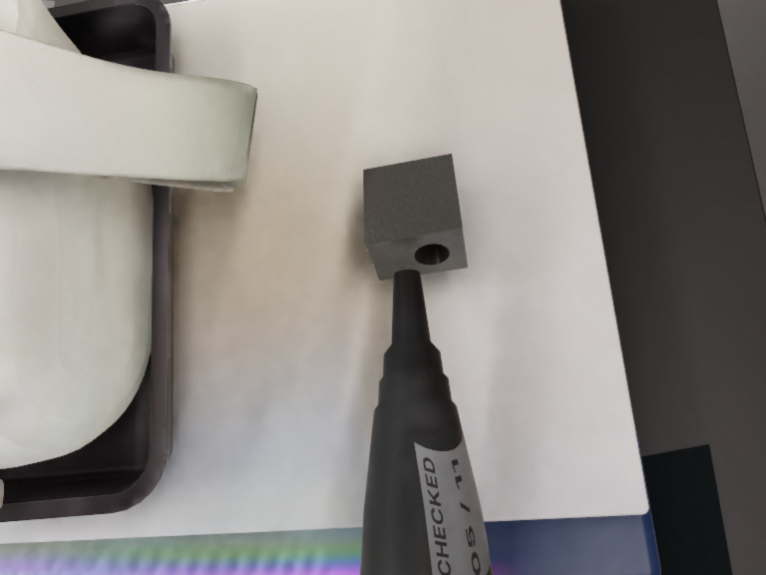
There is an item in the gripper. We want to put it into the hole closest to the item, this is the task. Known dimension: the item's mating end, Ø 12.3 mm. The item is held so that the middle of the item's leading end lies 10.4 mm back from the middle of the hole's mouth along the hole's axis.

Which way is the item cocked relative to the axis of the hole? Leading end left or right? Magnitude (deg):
1° right
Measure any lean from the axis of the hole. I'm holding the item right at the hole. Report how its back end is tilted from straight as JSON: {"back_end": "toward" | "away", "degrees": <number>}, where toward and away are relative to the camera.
{"back_end": "away", "degrees": 14}
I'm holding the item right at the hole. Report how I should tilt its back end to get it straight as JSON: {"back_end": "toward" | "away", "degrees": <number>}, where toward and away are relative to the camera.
{"back_end": "toward", "degrees": 14}
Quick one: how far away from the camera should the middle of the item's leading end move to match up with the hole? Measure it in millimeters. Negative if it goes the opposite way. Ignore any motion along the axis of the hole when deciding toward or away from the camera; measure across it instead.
3.4
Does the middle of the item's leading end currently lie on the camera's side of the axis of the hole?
yes
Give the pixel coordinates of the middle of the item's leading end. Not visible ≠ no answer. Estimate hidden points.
(406, 274)
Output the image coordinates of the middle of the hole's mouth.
(431, 254)
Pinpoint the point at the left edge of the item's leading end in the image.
(393, 275)
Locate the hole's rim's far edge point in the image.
(432, 264)
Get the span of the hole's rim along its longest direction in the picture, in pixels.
35
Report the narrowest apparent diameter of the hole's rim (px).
21
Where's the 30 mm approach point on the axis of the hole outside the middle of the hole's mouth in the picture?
(438, 323)
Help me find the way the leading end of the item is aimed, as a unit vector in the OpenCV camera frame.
[-0.04, -0.94, 0.33]
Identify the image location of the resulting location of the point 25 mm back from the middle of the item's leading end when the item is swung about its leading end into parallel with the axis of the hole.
(410, 334)
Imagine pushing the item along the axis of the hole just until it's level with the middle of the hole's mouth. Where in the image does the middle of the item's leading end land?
(405, 251)
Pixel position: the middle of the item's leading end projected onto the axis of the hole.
(434, 277)
